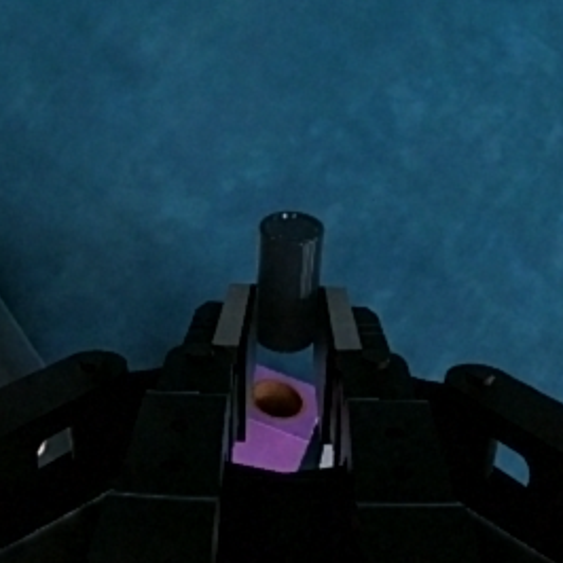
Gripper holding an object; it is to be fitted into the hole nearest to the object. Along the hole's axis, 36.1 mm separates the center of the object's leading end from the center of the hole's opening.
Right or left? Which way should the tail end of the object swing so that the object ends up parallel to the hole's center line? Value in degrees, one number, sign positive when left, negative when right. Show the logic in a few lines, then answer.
Leading end at [284, 334]
30 mm back along its center line: [291, 231]
If it were straight, that would be at [316, 233]
The difference has a component of 24.4 px left
At about 4.36 px/mm, that's 24.4 / 4.36 = 5.6 mm
Its tail end leans asin(5.6 / 30) = 11° that way, so its leading end points right
Answer: -11
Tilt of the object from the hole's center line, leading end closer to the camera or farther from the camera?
farther
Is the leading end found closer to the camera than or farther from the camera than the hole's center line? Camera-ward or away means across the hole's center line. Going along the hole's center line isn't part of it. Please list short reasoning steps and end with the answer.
Leading end at [284, 334], hole at [277, 399]
Gap along the axis ≈ 36.1 mm
Pushed straight in, it lands at [253, 430]
Its miss has a component of 37.5 px closer to the camera
Scale that way ≈ 2.28 px/mm
Offset = 37.5 / 2.28 = 16.4 mm
Answer: closer
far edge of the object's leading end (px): [290, 316]
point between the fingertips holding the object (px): [285, 333]
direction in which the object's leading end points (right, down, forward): [-0.05, 0.89, 0.45]
